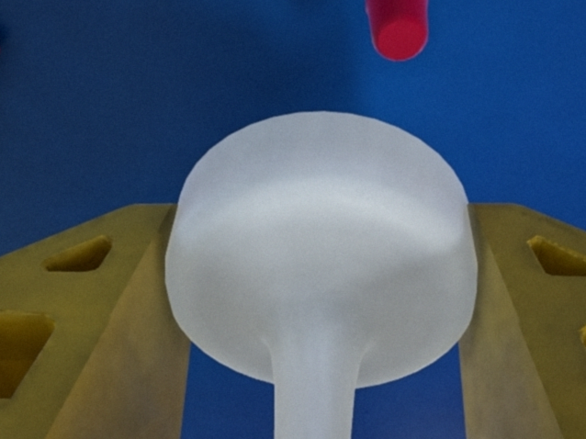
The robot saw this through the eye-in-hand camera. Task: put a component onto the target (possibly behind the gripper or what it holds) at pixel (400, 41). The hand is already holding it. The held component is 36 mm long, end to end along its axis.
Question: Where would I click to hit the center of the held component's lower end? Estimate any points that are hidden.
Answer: [321, 230]
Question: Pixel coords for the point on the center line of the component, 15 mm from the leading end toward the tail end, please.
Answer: [316, 337]
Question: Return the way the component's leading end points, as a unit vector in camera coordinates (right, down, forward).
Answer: [0.08, -0.71, 0.70]
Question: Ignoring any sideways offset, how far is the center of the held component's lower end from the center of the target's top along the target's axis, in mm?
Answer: 28 mm
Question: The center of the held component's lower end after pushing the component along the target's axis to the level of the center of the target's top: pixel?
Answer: [324, 84]
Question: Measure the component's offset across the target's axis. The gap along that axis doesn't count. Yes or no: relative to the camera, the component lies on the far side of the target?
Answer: Yes
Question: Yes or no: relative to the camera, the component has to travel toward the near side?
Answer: Yes
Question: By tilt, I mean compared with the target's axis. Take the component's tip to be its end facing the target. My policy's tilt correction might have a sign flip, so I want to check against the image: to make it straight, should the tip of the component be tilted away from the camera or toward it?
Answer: The tip should be tilted toward the camera.
